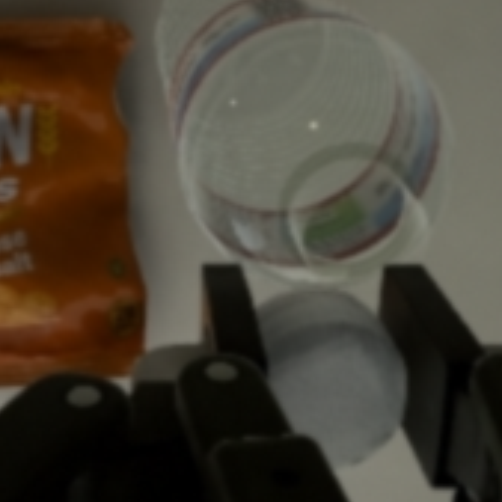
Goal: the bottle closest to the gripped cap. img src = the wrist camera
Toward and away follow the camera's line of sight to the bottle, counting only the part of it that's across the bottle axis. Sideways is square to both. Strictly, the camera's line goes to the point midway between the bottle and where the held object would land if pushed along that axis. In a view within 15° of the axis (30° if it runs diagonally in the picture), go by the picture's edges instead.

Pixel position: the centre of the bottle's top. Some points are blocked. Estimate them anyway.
(349, 213)
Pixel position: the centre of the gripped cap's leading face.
(309, 361)
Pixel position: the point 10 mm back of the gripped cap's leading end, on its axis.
(321, 387)
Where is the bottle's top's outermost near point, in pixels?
(320, 152)
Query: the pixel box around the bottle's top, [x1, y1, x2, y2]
[277, 145, 421, 278]
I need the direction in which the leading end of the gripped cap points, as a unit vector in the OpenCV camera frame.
[-0.05, -0.29, 0.95]
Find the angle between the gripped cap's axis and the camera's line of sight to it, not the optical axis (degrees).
28
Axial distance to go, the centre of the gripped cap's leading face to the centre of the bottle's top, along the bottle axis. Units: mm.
34.7 mm
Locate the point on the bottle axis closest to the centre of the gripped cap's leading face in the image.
(397, 290)
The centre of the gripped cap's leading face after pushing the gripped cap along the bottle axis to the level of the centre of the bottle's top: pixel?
(276, 274)
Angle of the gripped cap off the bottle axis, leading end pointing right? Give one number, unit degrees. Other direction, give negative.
-2
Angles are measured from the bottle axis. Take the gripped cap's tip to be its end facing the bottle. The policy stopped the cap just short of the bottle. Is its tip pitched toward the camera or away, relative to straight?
Its tip is pitched away from the camera.
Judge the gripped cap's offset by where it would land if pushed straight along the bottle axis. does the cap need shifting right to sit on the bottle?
yes
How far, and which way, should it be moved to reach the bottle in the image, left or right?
19.0 mm right
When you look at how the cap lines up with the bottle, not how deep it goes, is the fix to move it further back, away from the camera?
No
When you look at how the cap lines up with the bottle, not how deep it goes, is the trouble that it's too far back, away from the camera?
Yes
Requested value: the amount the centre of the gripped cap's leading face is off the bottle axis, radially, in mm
19.8
